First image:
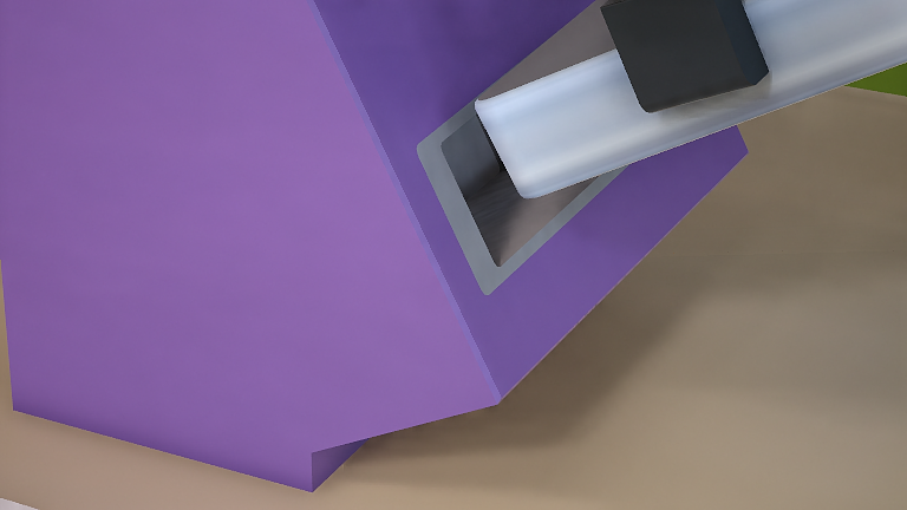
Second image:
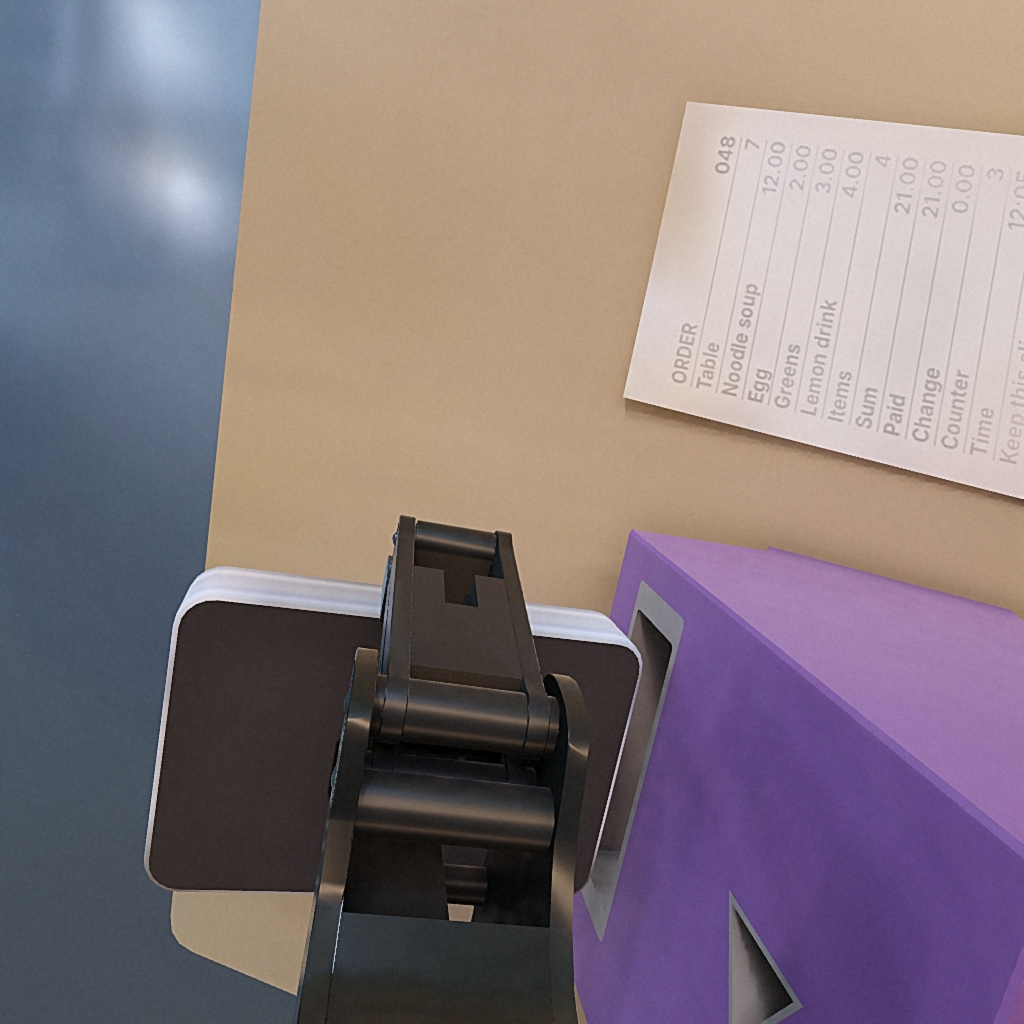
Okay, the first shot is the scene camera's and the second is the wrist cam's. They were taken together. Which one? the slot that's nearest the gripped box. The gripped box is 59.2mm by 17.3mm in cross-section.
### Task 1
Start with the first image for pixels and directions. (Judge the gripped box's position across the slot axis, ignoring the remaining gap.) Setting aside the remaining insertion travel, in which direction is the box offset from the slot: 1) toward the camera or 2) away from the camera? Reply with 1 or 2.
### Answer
1
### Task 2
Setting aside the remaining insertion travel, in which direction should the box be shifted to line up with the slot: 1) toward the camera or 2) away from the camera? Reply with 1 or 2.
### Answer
2
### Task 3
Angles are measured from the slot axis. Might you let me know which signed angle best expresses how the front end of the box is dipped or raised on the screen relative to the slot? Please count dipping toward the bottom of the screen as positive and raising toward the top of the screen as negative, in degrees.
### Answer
+3°
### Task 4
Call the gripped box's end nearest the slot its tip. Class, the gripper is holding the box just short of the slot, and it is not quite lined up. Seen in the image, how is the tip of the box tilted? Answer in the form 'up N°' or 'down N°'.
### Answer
down 3°
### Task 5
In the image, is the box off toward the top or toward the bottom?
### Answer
Top
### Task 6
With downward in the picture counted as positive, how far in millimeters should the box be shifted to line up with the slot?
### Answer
+6.0 mm
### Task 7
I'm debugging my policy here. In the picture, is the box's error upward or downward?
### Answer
Upward
